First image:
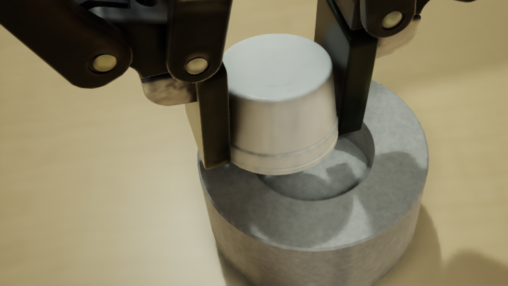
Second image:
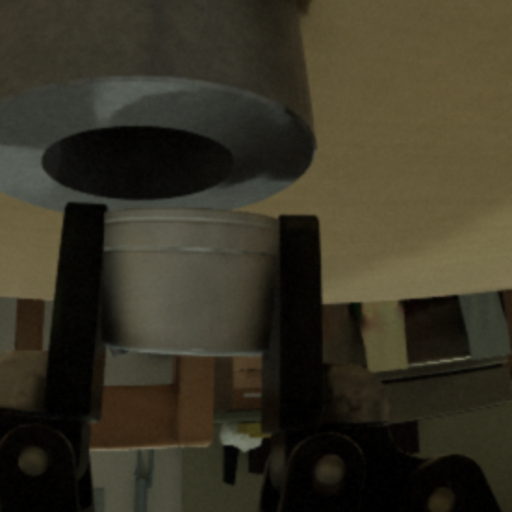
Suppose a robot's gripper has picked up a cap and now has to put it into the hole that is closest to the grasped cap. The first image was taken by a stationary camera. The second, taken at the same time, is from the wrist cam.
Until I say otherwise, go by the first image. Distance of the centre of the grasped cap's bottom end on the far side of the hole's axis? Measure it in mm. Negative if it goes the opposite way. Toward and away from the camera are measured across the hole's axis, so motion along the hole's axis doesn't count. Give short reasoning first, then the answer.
The first image: leading end at (277, 133), hole at (311, 148)
The second image: leading end at (191, 221), hole at (138, 168)
Let g be the gap along the axis, d the offset away from the first image's camera, and s the offset to the right in the first image
s ≈ -9.3 mm
In the first image it looks 4.0 mm out along the axis: 0.61 g + 0.79 d + 0.03 s = 4.0
In the second image it looks 9.6 mm out along the axis: 0.93 g + 0.36 d - 0.1 s = 9.6
Solving: g = 10.3 mm, d = -2.5 mm
=> -2.5
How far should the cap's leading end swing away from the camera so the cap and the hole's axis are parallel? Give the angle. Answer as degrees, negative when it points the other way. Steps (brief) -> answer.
If it were straight, the cap would be seen about 39° from end-on
It's seen about 49° from end-on
Its back end leans 49 - 39 = 10° farther from the camera, so its leading end points closer to the camera
=> 10
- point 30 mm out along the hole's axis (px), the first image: (310, 75)
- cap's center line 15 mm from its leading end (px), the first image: (275, 90)
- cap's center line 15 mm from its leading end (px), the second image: (187, 303)
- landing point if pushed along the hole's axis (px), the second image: (190, 168)
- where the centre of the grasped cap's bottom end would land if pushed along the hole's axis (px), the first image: (279, 156)
